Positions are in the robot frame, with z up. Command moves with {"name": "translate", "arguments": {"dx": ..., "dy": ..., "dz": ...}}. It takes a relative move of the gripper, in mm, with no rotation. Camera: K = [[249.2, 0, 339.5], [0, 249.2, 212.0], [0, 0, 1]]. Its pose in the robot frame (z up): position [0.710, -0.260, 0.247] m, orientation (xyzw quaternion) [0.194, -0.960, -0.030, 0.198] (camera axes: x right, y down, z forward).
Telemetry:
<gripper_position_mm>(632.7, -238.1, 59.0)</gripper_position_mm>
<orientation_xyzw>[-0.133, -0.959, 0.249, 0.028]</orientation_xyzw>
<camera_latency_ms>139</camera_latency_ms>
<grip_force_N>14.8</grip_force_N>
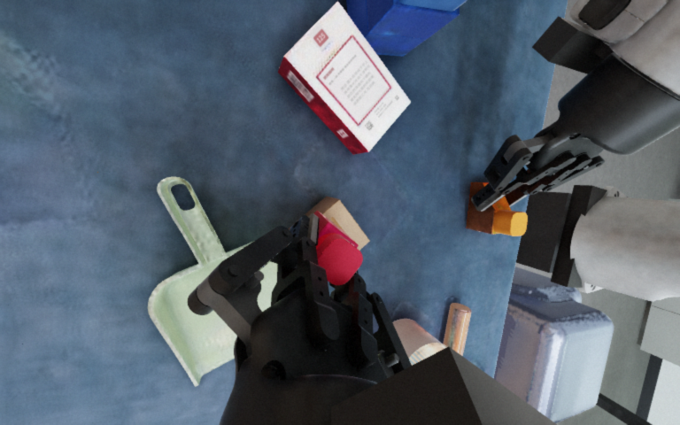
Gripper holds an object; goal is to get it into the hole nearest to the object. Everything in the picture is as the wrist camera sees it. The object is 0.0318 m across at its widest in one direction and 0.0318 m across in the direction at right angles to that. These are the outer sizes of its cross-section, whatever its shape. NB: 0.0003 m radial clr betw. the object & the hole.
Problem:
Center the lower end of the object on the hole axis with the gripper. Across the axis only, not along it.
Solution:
{"name": "translate", "arguments": {"dx": -14.2, "dy": 2.5, "dz": 0.0}}
